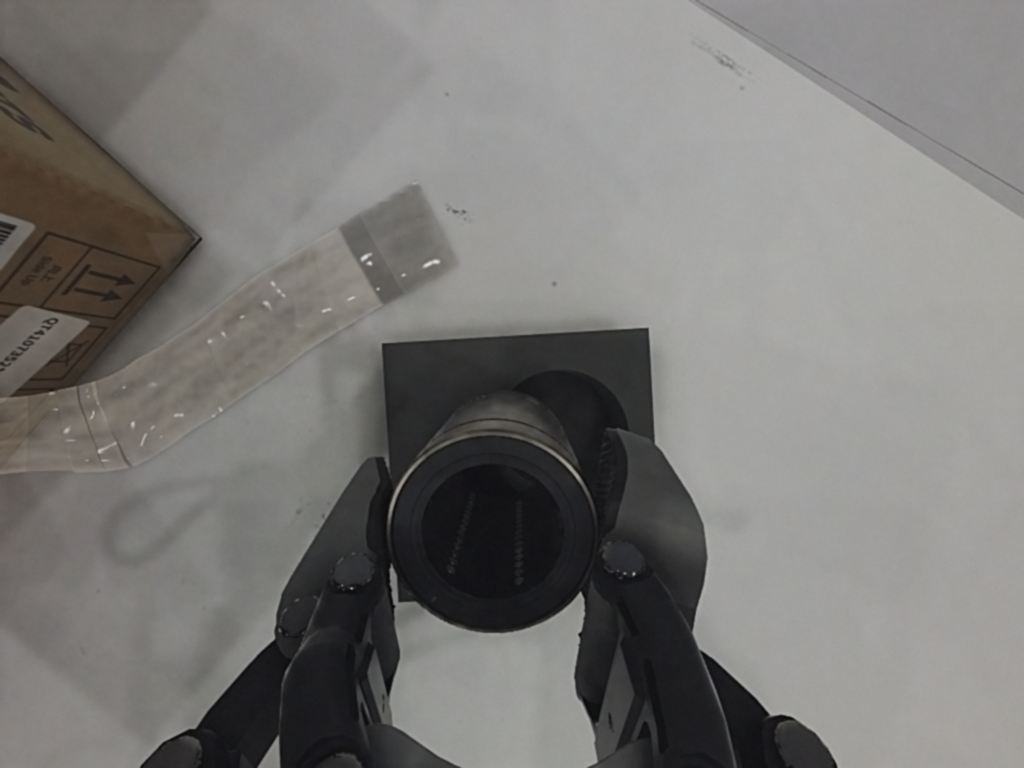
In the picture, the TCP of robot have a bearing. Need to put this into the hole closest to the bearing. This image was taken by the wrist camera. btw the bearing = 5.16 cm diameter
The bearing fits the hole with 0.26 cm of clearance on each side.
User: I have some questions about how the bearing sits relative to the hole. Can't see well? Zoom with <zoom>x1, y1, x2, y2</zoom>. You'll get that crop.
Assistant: <zoom>280, 260, 750, 730</zoom>
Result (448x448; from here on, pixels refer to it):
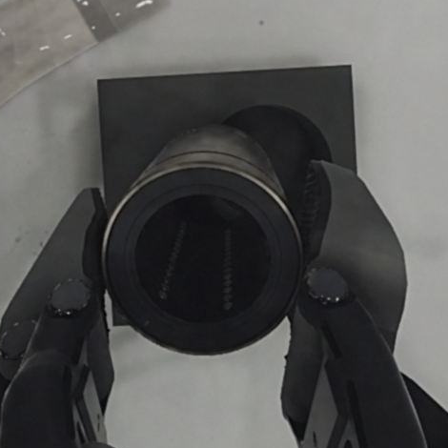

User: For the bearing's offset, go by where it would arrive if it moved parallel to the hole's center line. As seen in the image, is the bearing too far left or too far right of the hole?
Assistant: Too far left

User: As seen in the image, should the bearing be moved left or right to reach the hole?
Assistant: Right

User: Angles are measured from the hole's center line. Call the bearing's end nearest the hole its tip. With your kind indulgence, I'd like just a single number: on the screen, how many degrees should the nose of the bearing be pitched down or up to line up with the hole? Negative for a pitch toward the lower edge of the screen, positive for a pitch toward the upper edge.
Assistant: -6°

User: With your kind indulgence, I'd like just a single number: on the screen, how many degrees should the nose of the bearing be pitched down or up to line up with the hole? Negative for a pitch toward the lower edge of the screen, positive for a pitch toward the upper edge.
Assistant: -6°

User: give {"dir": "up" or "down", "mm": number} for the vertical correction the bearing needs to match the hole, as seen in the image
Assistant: {"dir": "up", "mm": 5}

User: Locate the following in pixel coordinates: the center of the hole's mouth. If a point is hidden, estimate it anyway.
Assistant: (267,169)

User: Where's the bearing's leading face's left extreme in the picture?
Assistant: (153,183)

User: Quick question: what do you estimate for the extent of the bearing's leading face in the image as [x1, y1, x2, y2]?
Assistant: [153, 123, 273, 241]

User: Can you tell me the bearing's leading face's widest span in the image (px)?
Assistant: 121 px

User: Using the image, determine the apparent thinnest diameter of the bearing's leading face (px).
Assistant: 117 px

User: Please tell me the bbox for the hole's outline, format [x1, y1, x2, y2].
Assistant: [202, 104, 332, 234]

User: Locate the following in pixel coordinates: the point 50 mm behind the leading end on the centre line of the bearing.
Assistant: (206,230)

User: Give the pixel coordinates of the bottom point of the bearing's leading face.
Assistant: (213,241)

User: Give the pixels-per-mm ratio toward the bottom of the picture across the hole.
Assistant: 2.3

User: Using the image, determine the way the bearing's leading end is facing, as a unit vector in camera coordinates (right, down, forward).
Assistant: [0.02, -0.12, 0.99]

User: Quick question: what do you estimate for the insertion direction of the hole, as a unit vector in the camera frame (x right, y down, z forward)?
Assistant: [0.00, -0.02, 1.00]

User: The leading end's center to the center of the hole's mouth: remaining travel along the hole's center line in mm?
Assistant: Hard to tell from nearly end-on: about 0 to 14 mm. A side view would help.

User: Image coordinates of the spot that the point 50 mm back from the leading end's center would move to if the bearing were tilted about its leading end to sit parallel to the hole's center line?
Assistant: (210,214)

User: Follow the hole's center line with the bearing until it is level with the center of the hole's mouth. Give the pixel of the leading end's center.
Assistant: (213,182)
